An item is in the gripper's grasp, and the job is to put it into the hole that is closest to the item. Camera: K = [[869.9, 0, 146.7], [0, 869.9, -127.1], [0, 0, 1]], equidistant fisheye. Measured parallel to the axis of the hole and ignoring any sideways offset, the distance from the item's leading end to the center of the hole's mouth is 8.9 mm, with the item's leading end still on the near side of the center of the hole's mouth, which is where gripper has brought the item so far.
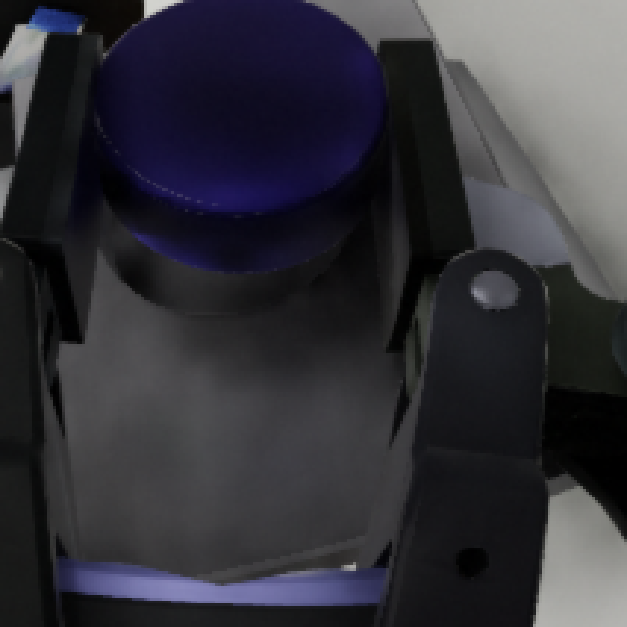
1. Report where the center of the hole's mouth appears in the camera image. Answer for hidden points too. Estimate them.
(224, 189)

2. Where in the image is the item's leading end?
(239, 155)

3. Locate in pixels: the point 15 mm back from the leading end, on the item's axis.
(240, 91)

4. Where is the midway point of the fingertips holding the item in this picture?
(239, 84)

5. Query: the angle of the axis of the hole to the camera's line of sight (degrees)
31°

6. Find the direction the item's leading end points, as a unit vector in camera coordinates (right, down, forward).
[0.06, 0.81, 0.59]

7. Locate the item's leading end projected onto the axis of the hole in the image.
(211, 161)

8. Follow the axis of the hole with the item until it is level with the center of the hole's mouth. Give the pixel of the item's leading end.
(250, 183)

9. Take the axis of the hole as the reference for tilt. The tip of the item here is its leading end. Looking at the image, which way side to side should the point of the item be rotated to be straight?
Right

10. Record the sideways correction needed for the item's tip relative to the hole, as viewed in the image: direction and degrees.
Right, 13°

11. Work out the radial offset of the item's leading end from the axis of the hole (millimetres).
4 mm
